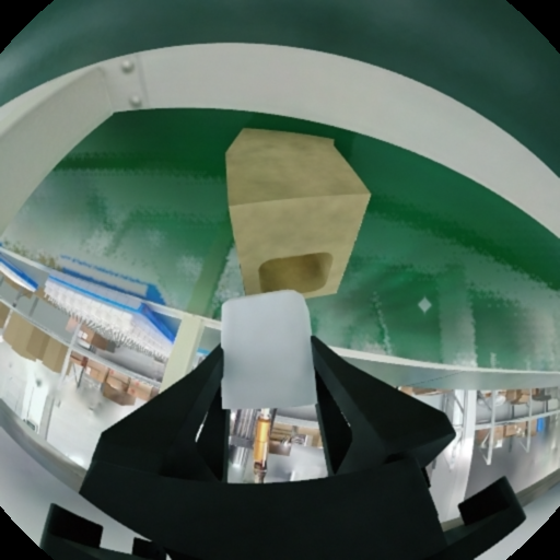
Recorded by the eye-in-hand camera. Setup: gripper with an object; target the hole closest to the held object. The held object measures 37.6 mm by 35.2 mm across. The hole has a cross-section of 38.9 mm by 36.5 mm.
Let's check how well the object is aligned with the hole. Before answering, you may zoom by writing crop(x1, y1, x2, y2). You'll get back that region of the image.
crop(150, 220, 380, 450)
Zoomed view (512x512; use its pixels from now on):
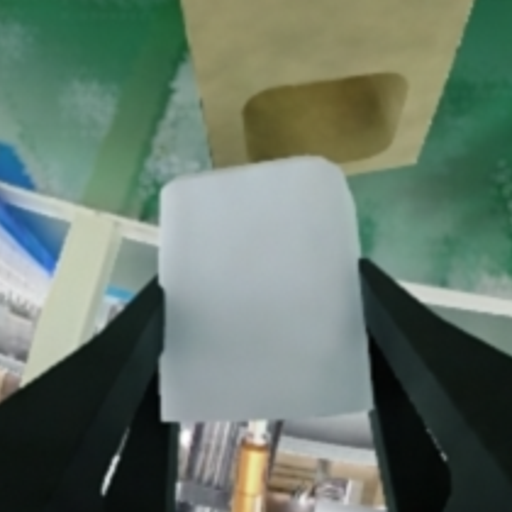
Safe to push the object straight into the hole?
No. Tilt the object's tail end 8° to the right and 5° nearer to the camera, pivoting on its leading end. Twist it 15° clockwise, as seen from its tail end. Shift the object 17.3 mm to the right and 5.1 mm further from the camera. Then guide it straight in.
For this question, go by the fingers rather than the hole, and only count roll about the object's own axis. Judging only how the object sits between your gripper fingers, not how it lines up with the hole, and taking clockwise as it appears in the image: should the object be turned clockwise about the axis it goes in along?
Yes
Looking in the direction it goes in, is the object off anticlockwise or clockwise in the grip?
anticlockwise
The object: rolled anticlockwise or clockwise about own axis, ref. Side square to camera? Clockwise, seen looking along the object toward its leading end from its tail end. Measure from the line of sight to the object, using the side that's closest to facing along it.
anticlockwise
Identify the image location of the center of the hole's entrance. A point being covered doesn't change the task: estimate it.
(324, 127)
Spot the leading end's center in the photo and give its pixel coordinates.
(262, 193)
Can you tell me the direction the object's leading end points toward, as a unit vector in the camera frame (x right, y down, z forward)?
[-0.07, -0.88, 0.47]
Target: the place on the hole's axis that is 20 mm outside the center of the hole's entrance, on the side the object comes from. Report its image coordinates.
(344, 200)
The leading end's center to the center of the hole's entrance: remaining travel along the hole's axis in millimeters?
16.4 mm
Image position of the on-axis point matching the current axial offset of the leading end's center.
(340, 186)
